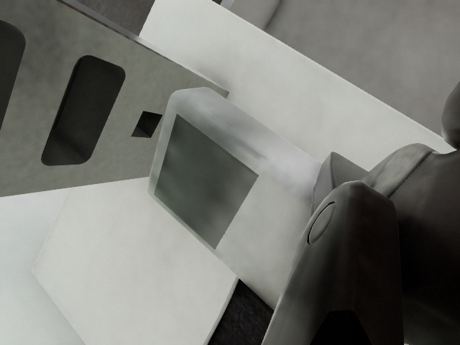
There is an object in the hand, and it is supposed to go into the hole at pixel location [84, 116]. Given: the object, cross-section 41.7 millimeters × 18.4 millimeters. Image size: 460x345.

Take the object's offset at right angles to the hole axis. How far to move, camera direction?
2.6 mm toward the camera.
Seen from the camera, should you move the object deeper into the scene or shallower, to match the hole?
Shallower
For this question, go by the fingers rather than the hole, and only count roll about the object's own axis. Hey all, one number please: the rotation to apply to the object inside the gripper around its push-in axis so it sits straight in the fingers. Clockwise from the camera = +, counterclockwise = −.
9°
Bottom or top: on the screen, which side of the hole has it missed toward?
top
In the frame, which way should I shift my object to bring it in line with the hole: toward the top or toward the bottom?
bottom
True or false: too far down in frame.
False
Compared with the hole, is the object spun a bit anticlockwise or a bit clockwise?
anticlockwise
